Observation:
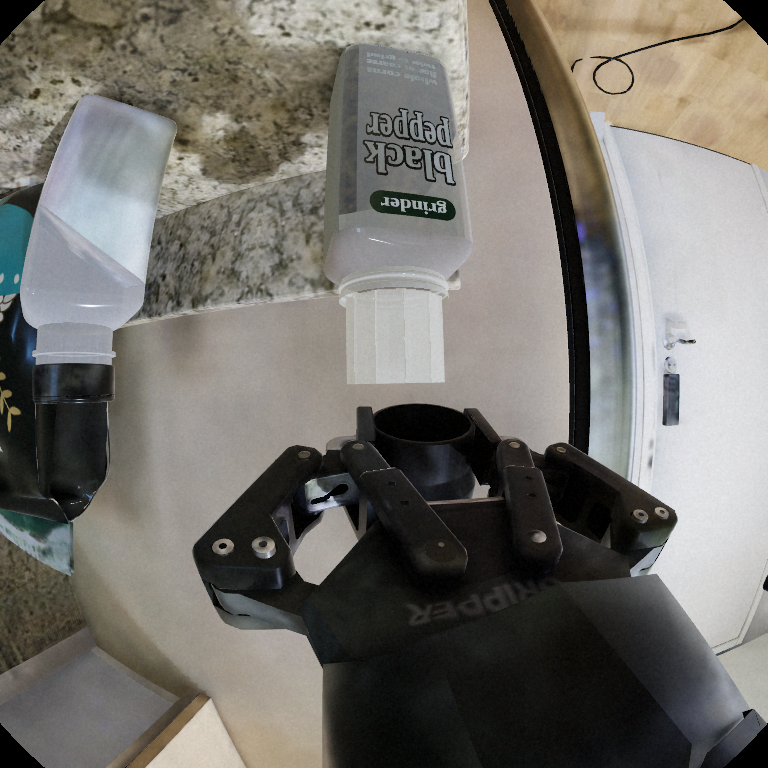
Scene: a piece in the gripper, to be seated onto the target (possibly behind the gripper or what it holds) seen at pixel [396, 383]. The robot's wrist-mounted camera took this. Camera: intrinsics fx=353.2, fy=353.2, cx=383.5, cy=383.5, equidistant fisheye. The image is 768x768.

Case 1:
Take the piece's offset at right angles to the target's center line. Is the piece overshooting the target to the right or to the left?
right
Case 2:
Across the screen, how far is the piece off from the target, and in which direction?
11 mm to the right
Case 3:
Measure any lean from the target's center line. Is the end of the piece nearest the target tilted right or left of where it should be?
right
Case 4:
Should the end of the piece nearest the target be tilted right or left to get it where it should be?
left
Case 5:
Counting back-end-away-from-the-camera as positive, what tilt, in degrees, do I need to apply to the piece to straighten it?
-17 degrees
